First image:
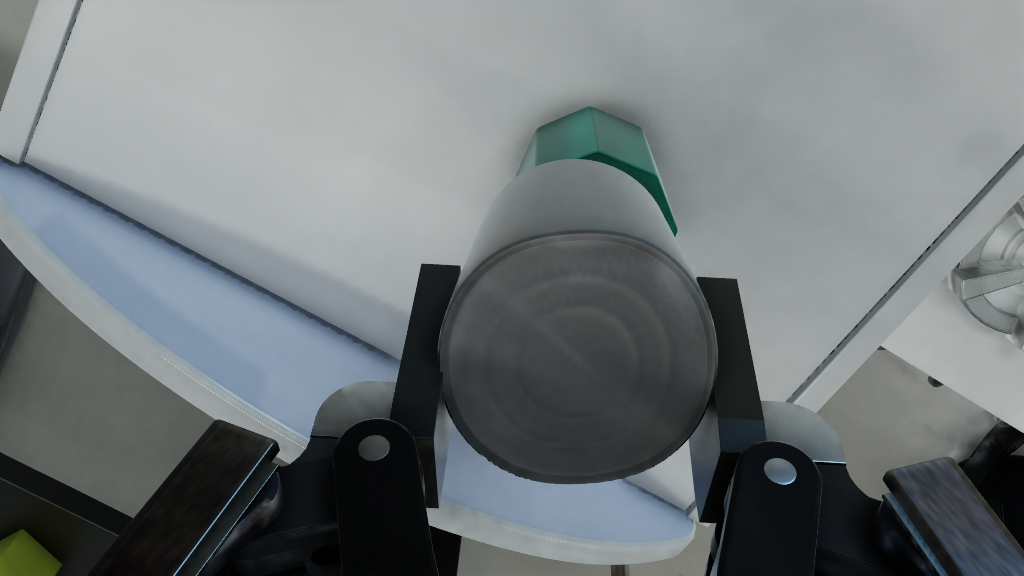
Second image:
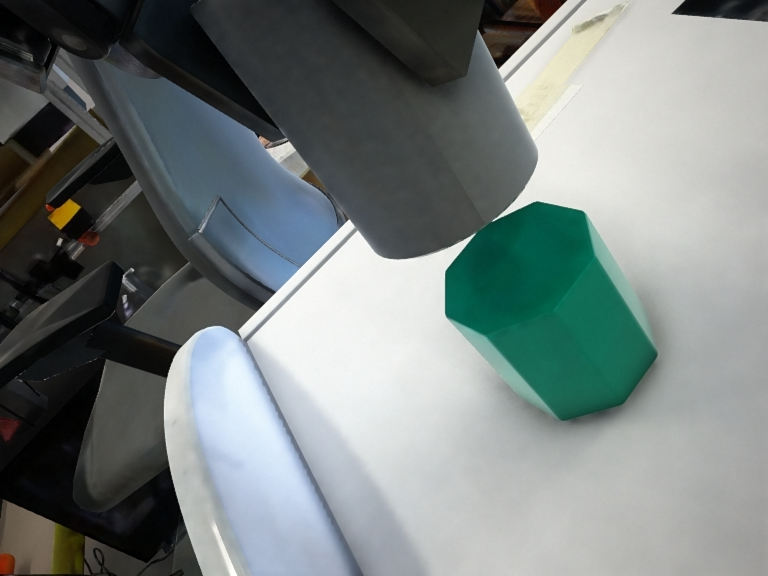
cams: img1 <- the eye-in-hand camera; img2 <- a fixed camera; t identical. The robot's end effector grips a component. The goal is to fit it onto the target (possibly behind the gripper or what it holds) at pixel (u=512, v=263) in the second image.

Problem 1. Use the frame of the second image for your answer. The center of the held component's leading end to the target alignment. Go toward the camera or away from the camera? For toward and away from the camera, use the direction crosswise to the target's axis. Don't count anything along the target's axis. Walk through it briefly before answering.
The second image: leading end at (451, 197), target at (512, 263)
The first image: leading end at (573, 254), target at (594, 231)
Let g be the gap along the axis, d the offset away from the second image's camera, and s the offset to the right in the second image
s ≈ -1.7 mm
In the second image it looks 20.0 mm out along the axis: 0.77 g + 0.64 d = 20.0
In the first image it looks 4.4 mm out along the axis: 0.4 g - 0.74 d - 0.54 s = 4.4
Solving: g = 20.6 mm, d = 6.4 mm
Final answer: Toward
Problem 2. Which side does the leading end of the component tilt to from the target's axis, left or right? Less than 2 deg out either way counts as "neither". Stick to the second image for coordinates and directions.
Left
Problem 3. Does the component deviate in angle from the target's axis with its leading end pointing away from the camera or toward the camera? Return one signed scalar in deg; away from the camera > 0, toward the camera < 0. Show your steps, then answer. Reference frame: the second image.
If it were straight, the component would be seen about 58° from end-on
It's seen about 65° from end-on
Its back end leans 65 - 58 = 7° away from the camera, so its leading end points toward the camera
Final answer: -7
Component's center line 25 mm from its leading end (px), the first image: (574, 290)
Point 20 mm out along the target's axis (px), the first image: (598, 266)
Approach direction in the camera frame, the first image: [0.03, -0.45, 0.89]
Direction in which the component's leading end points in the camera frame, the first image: [0.06, -0.32, 0.95]
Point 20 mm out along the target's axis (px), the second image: (468, 206)
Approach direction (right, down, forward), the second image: [0.58, 0.59, 0.55]
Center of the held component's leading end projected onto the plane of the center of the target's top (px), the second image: (495, 254)
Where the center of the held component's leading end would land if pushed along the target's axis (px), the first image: (570, 218)
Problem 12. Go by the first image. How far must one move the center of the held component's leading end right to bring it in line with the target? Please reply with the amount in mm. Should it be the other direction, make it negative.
5.3
